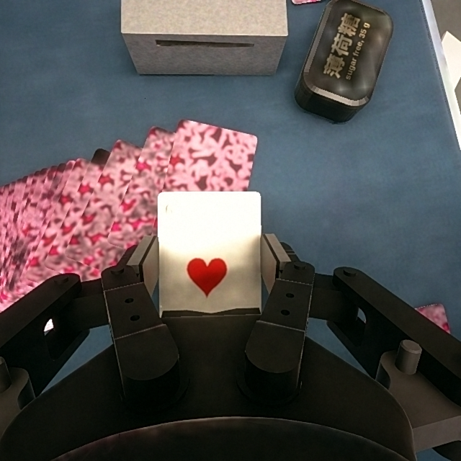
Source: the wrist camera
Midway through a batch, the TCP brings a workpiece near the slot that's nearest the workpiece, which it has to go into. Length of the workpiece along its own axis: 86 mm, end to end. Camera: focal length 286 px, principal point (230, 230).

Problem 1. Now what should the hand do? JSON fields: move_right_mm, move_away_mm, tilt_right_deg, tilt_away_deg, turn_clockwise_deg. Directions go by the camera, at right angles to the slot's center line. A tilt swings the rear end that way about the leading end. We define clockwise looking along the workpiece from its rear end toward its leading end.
{"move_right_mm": -0.2, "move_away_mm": 10.3, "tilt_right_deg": 1, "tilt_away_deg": -8, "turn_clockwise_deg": 0}
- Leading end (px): (209, 191)
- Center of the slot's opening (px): (205, 44)
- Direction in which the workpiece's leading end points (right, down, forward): [-0.01, -1.00, -0.04]
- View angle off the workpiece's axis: 84°
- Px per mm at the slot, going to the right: 1.6
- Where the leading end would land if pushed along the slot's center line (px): (205, 31)
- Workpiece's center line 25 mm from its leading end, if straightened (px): (210, 237)
